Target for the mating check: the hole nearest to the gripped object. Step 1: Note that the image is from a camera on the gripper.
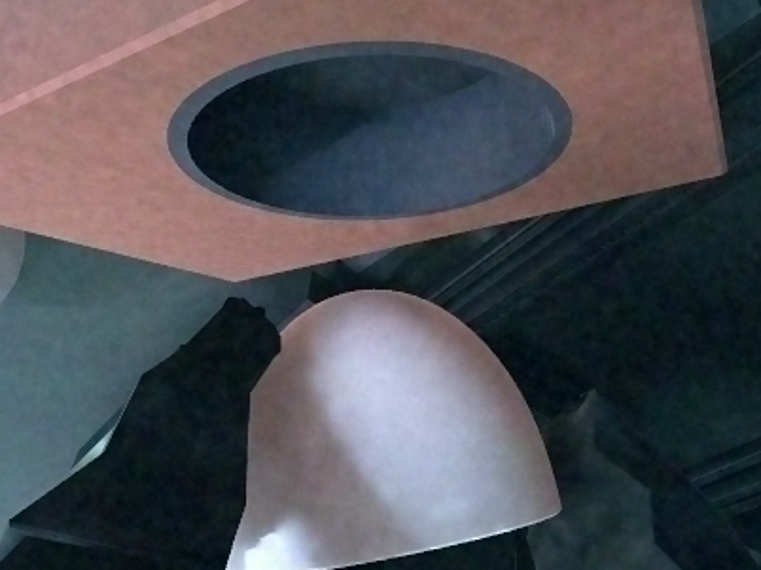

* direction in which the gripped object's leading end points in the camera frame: [-0.18, -0.95, 0.24]
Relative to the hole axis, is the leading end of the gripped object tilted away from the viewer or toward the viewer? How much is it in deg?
away, 4 deg
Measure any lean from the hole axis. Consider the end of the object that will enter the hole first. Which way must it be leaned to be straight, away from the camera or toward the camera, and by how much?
Toward the camera, 4°
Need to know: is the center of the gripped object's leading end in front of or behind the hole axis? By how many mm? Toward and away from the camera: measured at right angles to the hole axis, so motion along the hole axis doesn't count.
behind, 11.1 mm
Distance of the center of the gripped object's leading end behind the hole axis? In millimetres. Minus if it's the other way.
11.1
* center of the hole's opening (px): (375,156)
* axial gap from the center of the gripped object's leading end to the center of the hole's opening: 13.3 mm
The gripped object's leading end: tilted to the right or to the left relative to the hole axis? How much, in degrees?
left, 6 deg
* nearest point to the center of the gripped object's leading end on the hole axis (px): (382,272)
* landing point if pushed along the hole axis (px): (351,194)
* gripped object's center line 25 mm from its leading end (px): (390,503)
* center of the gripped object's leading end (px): (357,296)
